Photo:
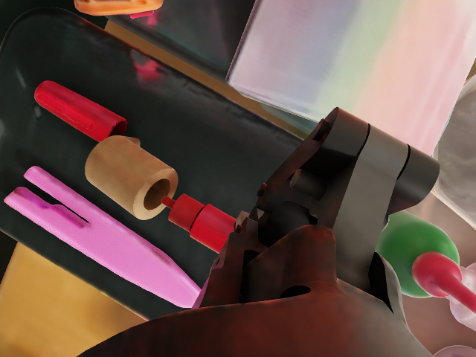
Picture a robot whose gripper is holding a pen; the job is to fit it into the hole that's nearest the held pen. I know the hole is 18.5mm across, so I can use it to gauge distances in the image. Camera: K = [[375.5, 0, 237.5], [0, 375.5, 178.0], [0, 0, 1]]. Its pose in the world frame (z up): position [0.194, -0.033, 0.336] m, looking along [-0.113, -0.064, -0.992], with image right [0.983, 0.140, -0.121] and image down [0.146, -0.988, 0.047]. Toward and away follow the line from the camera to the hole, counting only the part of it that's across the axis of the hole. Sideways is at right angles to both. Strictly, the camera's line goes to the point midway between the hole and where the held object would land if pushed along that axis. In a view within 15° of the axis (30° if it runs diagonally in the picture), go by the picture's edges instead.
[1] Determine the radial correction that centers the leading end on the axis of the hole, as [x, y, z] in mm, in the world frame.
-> [-0.2, 0.8, 1.4]
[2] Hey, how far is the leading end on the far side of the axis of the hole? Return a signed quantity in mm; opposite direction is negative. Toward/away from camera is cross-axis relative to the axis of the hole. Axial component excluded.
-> 1.6
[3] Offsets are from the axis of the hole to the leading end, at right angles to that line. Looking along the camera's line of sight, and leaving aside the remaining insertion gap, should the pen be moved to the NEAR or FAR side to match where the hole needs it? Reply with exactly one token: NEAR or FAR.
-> NEAR
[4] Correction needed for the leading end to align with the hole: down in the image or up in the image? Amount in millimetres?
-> up, 0.2 mm
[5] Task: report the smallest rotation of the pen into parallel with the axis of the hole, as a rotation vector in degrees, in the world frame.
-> [-4, -12, -1]
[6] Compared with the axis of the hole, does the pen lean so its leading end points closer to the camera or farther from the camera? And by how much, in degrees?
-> closer, 12°
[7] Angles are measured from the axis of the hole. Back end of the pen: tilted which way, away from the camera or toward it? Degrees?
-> Away from the camera, 12°
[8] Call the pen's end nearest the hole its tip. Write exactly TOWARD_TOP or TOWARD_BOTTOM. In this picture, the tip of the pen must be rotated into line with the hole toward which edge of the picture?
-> TOWARD_TOP
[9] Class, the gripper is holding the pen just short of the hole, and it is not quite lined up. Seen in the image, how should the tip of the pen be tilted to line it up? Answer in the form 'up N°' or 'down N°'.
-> up 5°
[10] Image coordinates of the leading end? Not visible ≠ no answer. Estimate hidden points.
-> (162, 198)
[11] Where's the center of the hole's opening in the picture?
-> (157, 194)
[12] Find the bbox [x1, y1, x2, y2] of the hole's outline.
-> [143, 178, 170, 210]
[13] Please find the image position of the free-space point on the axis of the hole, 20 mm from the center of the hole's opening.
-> (186, 215)
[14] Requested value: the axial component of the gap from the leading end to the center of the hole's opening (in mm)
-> 2.8 mm
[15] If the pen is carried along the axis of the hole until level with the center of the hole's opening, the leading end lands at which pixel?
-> (158, 195)
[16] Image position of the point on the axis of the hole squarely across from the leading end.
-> (161, 197)
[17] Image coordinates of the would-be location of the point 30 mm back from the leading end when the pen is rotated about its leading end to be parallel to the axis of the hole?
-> (207, 230)
